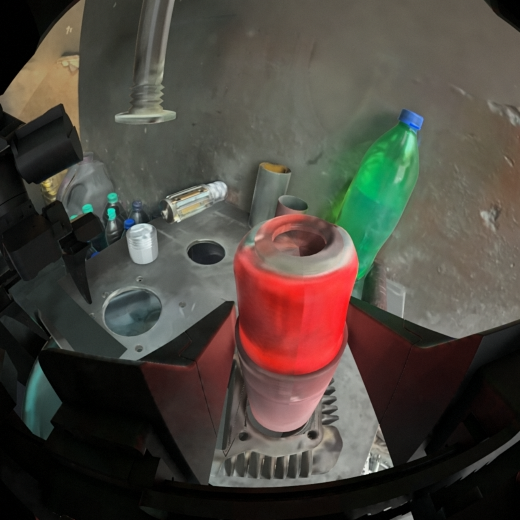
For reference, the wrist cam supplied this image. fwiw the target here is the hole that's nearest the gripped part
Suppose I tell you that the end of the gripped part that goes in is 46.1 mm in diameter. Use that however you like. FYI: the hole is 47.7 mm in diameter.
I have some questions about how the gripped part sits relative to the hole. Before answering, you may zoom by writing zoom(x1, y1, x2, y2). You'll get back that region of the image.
zoom(140, 200, 420, 480)
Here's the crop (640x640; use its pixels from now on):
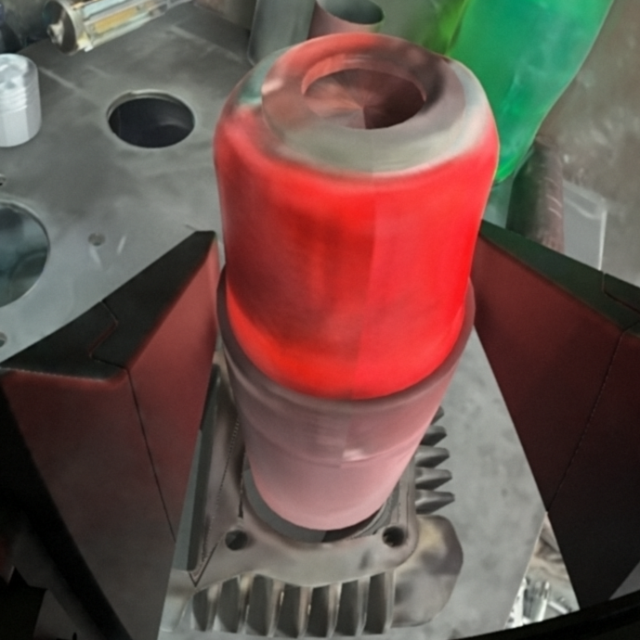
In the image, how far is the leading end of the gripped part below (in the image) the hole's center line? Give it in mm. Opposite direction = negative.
-2.1
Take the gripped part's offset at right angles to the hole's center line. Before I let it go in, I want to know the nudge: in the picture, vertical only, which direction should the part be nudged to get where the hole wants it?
Down
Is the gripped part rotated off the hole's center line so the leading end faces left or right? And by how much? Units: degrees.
Right, 12.8 deg
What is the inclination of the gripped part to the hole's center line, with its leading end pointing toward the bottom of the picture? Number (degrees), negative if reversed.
2.0
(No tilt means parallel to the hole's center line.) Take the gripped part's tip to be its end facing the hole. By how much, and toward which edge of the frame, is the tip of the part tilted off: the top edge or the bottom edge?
2.0° toward the bottom edge
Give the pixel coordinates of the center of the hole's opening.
x=317, y=473
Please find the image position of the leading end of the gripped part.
x=325, y=461
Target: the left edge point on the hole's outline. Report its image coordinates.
x=243, y=470
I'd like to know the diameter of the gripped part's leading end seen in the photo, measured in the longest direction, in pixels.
146 px
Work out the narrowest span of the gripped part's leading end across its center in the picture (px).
131 px
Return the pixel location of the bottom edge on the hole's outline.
x=319, y=543
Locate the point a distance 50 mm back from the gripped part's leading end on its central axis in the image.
x=334, y=398
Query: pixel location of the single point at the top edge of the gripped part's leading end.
x=322, y=397
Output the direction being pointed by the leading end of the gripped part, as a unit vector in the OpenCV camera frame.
[0.03, 0.77, 0.63]
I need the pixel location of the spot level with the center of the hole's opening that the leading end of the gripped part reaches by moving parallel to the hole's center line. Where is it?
x=318, y=468
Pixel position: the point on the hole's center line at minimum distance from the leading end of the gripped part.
x=324, y=467
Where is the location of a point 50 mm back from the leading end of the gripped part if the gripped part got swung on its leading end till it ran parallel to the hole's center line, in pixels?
x=379, y=403
